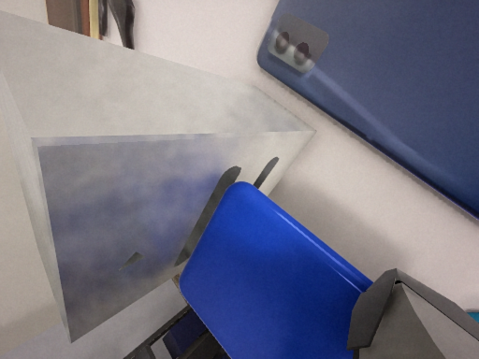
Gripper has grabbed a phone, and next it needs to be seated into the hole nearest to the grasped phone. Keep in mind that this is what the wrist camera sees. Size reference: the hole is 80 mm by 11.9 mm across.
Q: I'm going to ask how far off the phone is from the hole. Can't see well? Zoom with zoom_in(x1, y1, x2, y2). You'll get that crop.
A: zoom_in(70, 79, 350, 359)
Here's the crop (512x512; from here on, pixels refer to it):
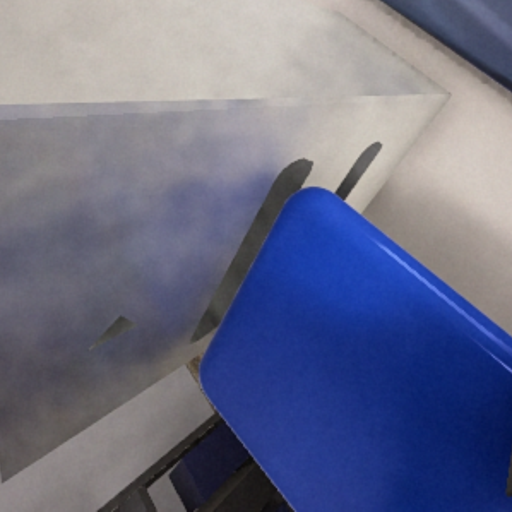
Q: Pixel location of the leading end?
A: (240, 287)
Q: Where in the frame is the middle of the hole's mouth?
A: (241, 269)
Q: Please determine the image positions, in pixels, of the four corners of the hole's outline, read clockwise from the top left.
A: (284, 163), (320, 154), (216, 329), (185, 348)
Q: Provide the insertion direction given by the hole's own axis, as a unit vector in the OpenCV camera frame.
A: [-0.65, -0.67, 0.36]
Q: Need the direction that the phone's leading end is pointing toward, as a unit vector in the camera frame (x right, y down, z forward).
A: [-0.72, -0.59, 0.35]
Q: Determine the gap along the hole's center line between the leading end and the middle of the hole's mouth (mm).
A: 4.1
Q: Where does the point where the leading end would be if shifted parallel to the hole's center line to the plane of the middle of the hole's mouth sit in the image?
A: (232, 275)
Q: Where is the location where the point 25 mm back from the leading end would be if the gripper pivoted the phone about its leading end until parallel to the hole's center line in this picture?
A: (301, 369)
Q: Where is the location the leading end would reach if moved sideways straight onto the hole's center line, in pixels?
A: (249, 280)
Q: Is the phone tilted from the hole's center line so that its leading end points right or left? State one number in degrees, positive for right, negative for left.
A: -6
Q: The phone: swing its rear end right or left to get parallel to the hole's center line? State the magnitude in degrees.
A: 6° left
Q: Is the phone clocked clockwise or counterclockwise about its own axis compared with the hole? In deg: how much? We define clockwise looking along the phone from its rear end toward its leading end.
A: 7° clockwise
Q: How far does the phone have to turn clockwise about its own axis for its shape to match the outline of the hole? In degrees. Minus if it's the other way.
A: -7
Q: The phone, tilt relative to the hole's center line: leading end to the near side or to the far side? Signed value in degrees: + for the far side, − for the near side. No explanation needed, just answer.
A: +2
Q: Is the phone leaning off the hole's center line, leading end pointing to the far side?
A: Yes
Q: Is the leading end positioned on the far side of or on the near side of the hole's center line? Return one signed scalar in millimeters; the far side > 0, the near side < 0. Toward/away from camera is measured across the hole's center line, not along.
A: -0.1
